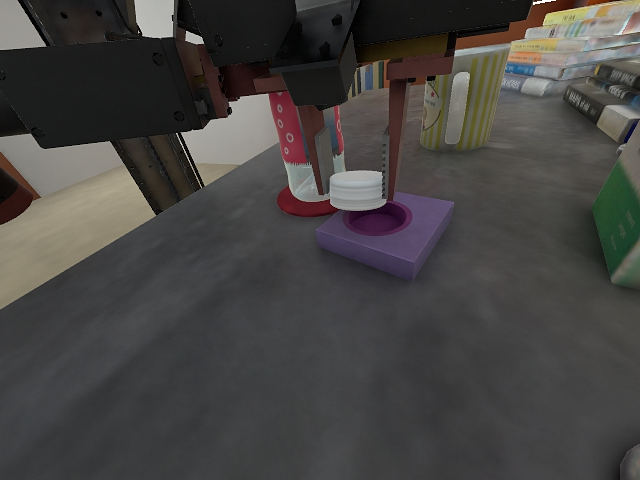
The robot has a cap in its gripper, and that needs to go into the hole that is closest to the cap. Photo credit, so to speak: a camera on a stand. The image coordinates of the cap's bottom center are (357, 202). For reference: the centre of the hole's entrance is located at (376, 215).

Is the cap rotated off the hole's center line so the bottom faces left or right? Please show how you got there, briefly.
Bottom at (357, 202)
10 mm back along its center line: (357, 188)
If it were straight, that would be at (357, 189)
The difference has a component of 0.8 px right
At about 1.44 px/mm, that's 0.8 / 1.44 = 0.6 mm
Its tail end leans asin(0.6 / 10) = 3° that way, so its bottom points left
Answer: Left
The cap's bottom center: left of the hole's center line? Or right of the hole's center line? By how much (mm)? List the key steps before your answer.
Bottom at (357, 202), hole at (376, 215)
Gap along the axis ≈ 12.1 mm
Pushed straight in, it lands at (358, 216)
Its miss has a component of 17.7 px left
Scale that way ≈ 1.37 px/mm
Offset = 17.7 / 1.37 = 12.9 mm
Answer: Left, 12.9 mm
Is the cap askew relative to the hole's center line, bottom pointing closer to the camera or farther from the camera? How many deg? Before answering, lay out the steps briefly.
If it were straight, the cap would be seen about 61° from end-on
It's seen about 73° from end-on
Its tail end leans 73 - 61 = 12° farther from the camera, so its bottom points closer to the camera
Answer: Closer, 12 deg
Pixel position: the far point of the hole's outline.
(375, 201)
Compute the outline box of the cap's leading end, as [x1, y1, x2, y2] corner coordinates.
[330, 194, 386, 211]
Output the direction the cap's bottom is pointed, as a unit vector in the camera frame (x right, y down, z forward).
[0.06, 0.91, 0.42]
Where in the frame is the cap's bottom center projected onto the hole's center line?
(376, 201)
